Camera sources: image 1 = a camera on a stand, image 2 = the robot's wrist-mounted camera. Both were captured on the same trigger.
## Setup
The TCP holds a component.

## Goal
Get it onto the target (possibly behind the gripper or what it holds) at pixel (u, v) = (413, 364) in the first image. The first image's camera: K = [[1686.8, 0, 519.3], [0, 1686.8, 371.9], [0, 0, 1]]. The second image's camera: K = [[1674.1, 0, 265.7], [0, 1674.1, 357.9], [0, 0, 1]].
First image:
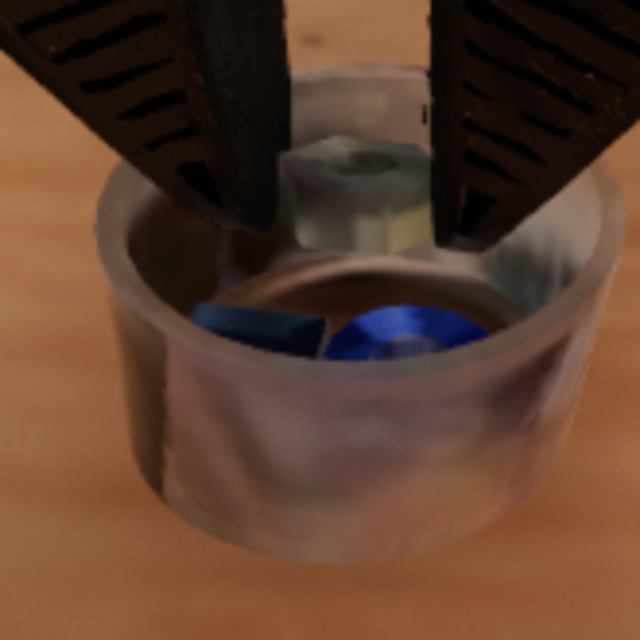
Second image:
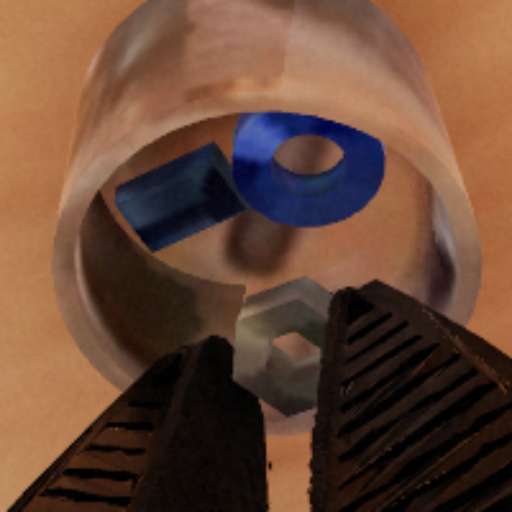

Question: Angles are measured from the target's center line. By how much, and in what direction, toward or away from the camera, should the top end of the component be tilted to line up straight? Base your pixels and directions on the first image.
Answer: 16° toward the camera
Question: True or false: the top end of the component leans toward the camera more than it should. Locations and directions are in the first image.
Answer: False
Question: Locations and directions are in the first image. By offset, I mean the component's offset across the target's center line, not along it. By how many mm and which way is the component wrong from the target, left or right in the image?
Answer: 4.4 mm left
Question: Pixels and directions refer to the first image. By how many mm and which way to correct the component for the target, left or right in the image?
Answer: 4.4 mm right
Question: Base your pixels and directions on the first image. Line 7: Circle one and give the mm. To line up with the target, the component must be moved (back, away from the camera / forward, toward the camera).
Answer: Back, away from the camera, 4.7 mm
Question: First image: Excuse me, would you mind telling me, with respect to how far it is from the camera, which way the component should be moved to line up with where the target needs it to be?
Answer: Farther from the camera
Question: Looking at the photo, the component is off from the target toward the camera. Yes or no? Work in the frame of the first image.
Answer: Yes
